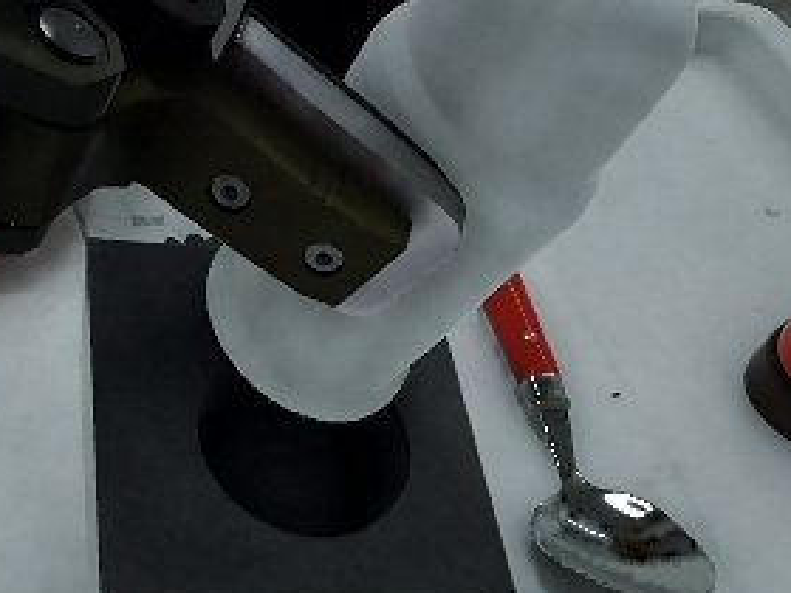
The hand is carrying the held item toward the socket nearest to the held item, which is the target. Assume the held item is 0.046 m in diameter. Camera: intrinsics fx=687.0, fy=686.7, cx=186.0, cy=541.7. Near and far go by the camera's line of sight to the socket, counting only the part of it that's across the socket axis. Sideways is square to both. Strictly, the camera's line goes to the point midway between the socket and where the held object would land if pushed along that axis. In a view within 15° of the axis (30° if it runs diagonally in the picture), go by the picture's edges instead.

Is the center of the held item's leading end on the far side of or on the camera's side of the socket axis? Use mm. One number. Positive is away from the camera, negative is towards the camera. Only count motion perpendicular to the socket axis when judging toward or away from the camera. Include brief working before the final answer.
Leading end at (310, 319), socket at (306, 434)
Gap along the axis ≈ 12.4 mm
Pushed straight in, it lands at (291, 357)
Its miss has a component of 60.3 px away from the camera
Scale that way ≈ 3.73 px/mm
Offset = 60.3 / 3.73 = 16.2 mm
Answer: +16.2
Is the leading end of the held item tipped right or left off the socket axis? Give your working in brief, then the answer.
Leading end at (310, 319)
50 mm back along its center line: (495, 104)
If it were straight, that would be at (433, 75)
The difference has a component of 67.6 px right
At about 7.24 px/mm, that's 67.6 / 7.24 = 9.3 mm
Its tail end leans asin(9.3 / 50) = 11° that way, so its leading end points left
Answer: left
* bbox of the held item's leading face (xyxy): [206, 226, 404, 421]
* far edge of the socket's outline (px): (346, 359)
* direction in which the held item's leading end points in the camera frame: [-0.35, 0.31, 0.88]
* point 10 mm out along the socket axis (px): (322, 408)
